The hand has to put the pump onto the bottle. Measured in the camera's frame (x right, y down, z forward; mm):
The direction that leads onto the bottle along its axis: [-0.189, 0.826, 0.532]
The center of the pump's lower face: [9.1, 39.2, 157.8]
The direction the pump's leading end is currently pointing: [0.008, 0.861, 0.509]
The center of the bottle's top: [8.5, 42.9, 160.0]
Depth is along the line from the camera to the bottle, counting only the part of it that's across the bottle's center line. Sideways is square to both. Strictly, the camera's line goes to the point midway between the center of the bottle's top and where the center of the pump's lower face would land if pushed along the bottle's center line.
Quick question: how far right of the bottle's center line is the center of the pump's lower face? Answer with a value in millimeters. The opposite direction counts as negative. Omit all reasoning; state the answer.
-0.4
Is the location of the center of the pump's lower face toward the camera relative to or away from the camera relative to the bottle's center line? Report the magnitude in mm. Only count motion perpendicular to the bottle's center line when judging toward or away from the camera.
away, 0.1 mm
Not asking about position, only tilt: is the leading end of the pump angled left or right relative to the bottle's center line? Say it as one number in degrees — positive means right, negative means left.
11
